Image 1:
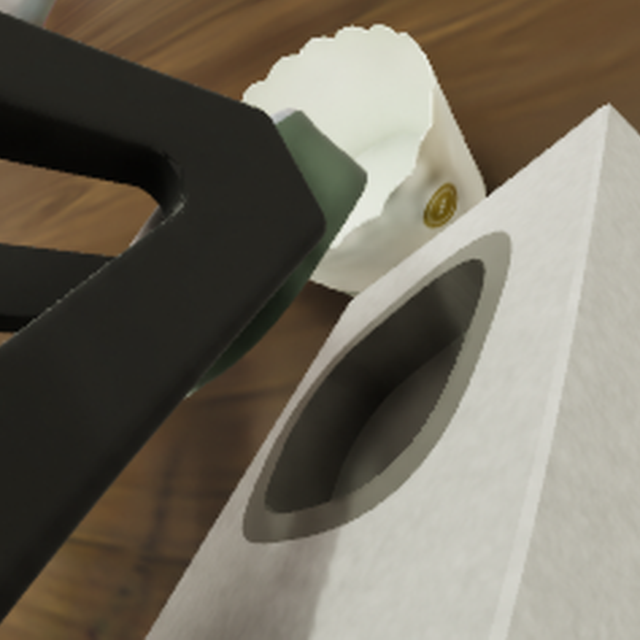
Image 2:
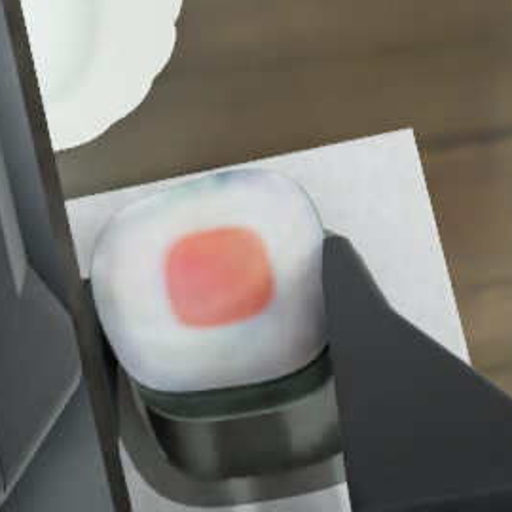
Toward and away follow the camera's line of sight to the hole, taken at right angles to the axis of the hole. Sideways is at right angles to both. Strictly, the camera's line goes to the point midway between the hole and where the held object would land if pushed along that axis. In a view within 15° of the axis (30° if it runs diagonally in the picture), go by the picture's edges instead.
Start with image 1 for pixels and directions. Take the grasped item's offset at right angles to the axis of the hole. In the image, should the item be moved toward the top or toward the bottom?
Bottom
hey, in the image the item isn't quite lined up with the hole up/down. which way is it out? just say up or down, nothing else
up
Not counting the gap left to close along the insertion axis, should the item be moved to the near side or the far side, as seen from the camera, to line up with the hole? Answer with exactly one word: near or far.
near
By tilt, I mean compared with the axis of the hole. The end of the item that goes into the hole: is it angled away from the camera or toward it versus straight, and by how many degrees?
Away from the camera, 3°
